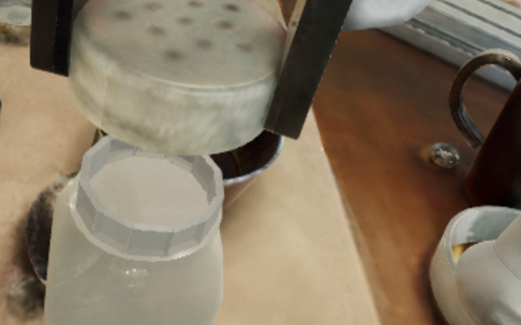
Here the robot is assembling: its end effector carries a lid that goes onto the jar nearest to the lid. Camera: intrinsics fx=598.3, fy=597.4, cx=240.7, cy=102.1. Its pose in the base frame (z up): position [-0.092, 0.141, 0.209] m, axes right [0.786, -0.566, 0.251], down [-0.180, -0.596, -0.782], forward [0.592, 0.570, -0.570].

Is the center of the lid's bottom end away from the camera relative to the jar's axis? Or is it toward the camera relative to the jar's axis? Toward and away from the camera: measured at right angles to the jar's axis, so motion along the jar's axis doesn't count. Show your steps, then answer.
Bottom at [173, 89], jar at [153, 175]
Gap along the axis ≈ 31.9 mm
Pushed straight on, it lands at [147, 198]
Its miss has a component of 23.8 px toward the camera
Scale that way ≈ 3.01 px/mm
Offset = 23.8 / 3.01 = 7.9 mm
Answer: Toward

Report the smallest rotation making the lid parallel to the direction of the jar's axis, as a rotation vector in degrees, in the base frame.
[0, 1, 0]

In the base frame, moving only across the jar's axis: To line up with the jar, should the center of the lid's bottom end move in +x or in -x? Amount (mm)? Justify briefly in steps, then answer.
Move right ≈ 0.2 mm, along [0.79, -0.62, 0.00]
Move away from the camera ≈ 7.9 mm, along [0.62, 0.79, 0.00]
x: 0.2 × 0.79 + 7.9 × 0.62 = 5.1 mm
Answer: +x, 5.1 mm

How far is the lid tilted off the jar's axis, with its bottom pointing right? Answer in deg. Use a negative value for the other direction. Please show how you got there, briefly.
Bottom at [173, 89]
10 mm back along its center line: [181, 47]
If it were straight, that would be at [182, 47]
The difference has a component of 0.8 px left
At about 5.27 px/mm, that's 0.8 / 5.27 = 0.2 mm
Its tail end leans asin(0.2 / 10) = 1° that way, so its bottom points right
Answer: 1

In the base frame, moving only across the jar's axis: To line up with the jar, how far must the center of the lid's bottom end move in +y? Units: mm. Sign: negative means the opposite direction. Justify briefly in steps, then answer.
Move right ≈ 0.2 mm, along [0.79, -0.62, 0.00]
Move away from the camera ≈ 7.9 mm, along [0.62, 0.79, 0.00]
y: 0.2 × -0.62 + 7.9 × 0.79 = 6.1 mm
Answer: 6.1

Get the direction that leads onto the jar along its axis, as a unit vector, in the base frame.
[0.00, 0.00, -1.00]

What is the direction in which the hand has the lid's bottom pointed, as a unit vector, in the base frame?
[0.03, 0.01, -1.00]
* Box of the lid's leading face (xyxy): [67, 34, 271, 159]
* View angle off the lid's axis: 54°
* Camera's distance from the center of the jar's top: 14.7 cm
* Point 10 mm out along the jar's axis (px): [161, 145]
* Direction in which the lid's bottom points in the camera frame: [-0.23, 0.77, 0.59]
